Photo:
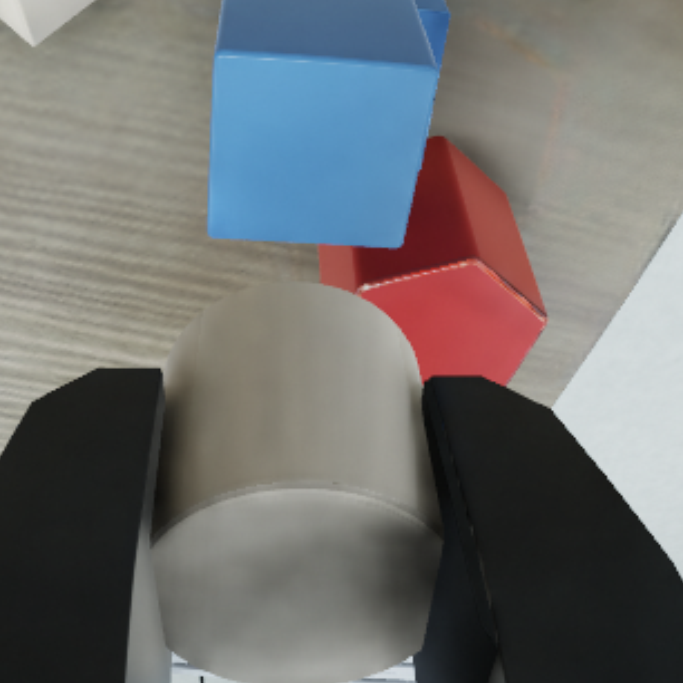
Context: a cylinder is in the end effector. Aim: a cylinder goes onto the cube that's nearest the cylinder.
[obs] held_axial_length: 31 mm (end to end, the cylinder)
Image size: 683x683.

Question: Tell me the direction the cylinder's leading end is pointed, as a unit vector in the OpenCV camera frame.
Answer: [-0.06, -0.57, 0.82]

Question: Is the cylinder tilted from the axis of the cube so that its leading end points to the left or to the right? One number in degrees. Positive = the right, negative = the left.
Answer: 0

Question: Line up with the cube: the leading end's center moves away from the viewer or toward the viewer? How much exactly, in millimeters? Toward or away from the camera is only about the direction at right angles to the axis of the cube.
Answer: Toward, 13.1 mm

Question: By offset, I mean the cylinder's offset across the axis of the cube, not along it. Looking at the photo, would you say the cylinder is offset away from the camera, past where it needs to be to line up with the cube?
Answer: Yes

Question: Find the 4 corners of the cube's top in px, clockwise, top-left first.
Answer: [212, 50], [442, 68], [403, 252], [205, 241]

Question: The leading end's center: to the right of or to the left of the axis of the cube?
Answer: Left

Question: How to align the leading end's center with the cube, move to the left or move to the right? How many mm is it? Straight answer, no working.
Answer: Right, 4.2 mm

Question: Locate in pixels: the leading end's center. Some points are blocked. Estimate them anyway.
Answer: [291, 388]

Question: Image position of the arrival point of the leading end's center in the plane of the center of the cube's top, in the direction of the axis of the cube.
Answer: [287, 240]

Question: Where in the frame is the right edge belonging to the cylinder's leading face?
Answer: [418, 382]

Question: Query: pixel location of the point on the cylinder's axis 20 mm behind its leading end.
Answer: [295, 516]

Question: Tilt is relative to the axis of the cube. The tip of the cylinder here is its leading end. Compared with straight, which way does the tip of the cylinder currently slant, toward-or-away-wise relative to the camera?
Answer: Away from the camera

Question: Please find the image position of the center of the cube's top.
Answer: [316, 158]
